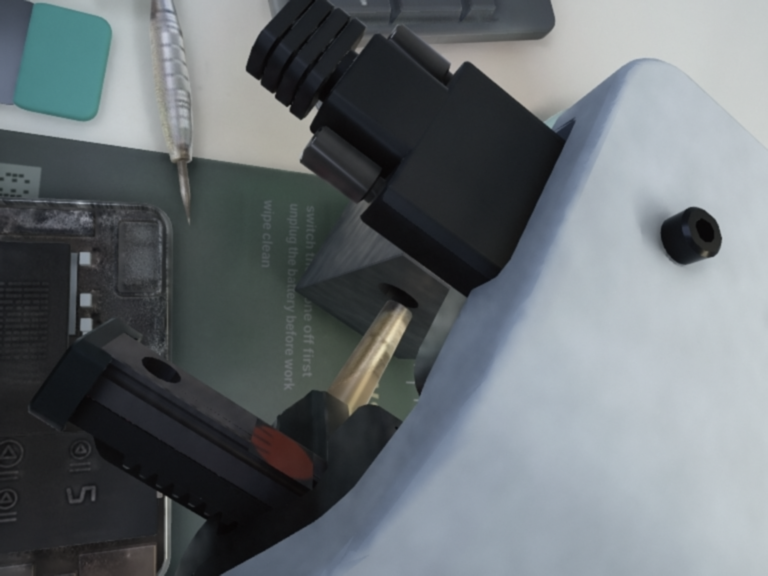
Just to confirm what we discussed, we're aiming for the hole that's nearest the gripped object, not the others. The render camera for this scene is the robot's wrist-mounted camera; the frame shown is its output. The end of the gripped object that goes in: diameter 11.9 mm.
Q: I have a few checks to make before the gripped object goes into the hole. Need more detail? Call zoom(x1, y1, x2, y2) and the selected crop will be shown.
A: zoom(270, 230, 480, 440)
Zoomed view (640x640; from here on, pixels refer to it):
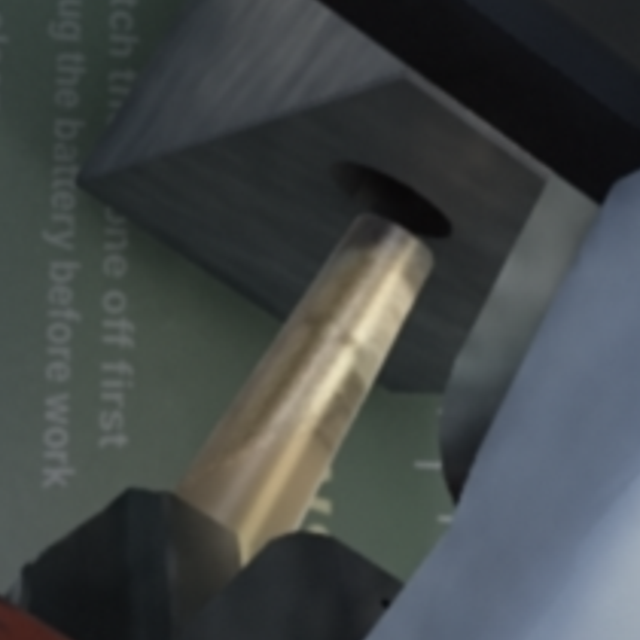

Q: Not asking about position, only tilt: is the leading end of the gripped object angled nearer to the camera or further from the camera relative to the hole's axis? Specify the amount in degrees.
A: Further, 1°

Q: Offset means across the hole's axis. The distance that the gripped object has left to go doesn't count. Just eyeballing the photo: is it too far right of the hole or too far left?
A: It's too far right.

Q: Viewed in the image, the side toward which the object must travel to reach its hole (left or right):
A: Left

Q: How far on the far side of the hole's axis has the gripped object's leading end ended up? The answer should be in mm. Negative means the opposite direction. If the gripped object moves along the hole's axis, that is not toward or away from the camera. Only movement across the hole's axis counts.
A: 2.0
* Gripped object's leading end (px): (396, 237)
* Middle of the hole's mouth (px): (390, 200)
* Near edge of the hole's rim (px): (400, 181)
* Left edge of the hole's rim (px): (328, 165)
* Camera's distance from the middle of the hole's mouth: 18.0 cm
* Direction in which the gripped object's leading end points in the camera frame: [0.49, -0.81, 0.31]
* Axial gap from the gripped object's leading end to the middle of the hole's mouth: 2.6 mm
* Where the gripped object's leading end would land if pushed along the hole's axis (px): (408, 216)
